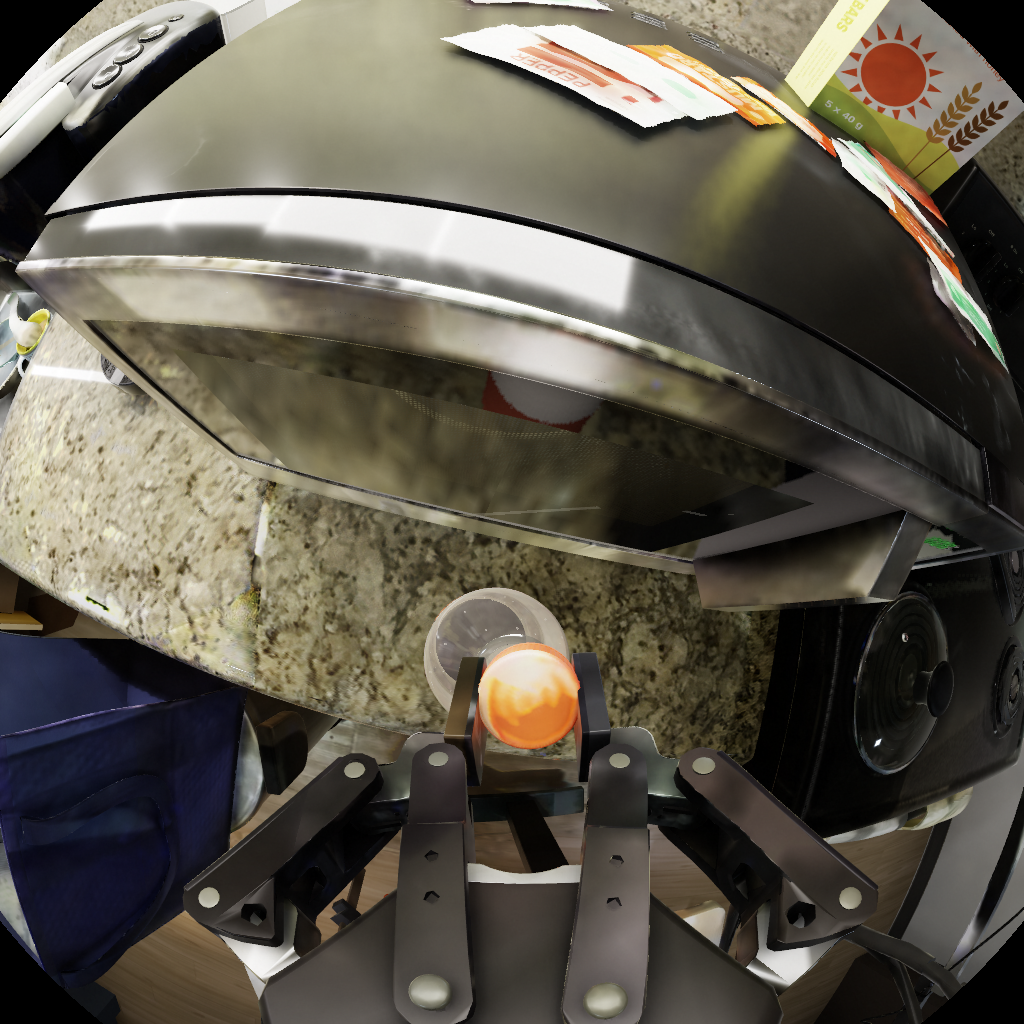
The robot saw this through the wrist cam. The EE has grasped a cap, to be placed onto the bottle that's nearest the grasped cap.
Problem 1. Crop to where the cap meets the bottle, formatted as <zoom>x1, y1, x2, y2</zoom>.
<zoom>420, 590, 610, 780</zoom>
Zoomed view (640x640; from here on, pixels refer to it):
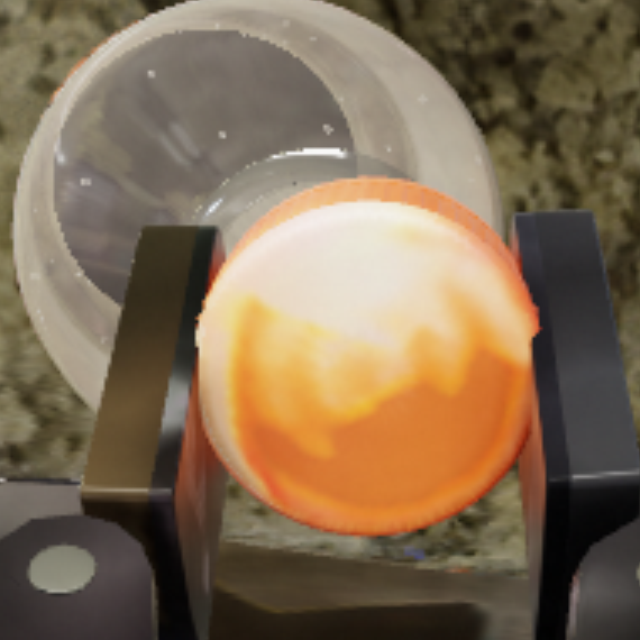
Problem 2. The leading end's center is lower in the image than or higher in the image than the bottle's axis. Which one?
Higher
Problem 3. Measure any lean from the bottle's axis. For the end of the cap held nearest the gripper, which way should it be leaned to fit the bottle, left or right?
right
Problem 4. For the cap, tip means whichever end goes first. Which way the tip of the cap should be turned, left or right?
It should be turned to the left.
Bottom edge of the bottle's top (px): x=321, y=442
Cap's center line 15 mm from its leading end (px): x=368, y=370
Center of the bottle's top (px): x=321, y=297
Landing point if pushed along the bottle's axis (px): x=322, y=289
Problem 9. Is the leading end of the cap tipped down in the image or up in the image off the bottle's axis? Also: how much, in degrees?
Up, 1°
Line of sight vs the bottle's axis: 13°
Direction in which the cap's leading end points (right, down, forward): [0.05, 0.20, 0.98]
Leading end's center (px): x=370, y=335
